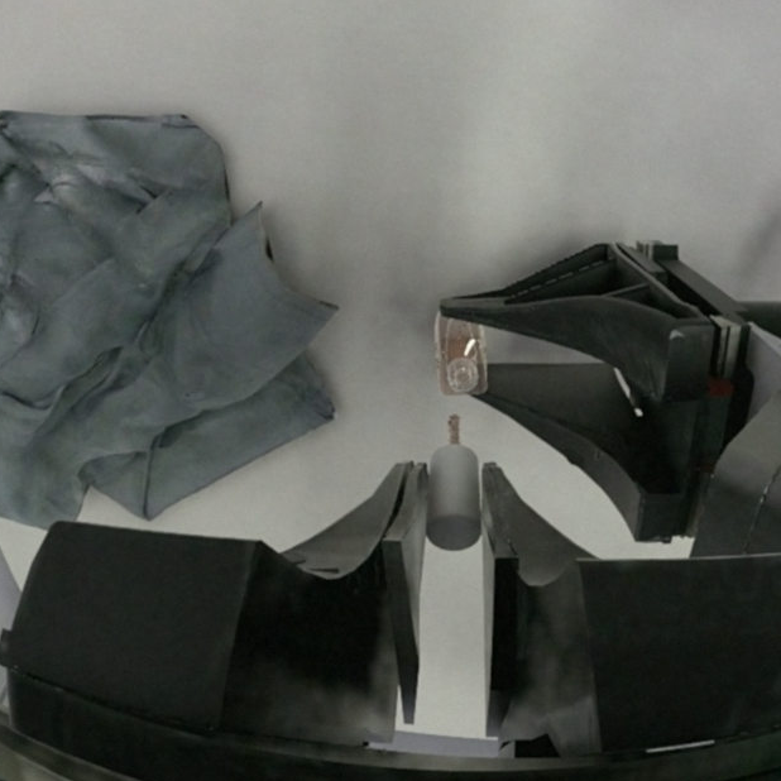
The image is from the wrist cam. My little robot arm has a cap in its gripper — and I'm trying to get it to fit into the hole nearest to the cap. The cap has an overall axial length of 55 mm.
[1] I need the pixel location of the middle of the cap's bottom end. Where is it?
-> (454, 417)
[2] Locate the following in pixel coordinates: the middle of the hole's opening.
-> (462, 380)
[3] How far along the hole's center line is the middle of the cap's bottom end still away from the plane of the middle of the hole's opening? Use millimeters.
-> 21.0 mm
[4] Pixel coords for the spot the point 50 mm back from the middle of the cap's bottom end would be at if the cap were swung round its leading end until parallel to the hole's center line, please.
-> (454, 515)
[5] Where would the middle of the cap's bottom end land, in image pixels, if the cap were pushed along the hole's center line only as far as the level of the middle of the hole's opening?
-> (454, 389)
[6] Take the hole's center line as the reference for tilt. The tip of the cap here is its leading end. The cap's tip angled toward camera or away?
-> toward
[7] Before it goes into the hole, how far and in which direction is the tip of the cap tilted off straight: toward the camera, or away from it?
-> 4° toward the camera
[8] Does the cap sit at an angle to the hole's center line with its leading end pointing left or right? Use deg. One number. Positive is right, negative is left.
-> 0
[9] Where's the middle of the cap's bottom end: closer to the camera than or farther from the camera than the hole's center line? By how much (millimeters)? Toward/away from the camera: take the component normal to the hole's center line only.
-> farther, 4.0 mm
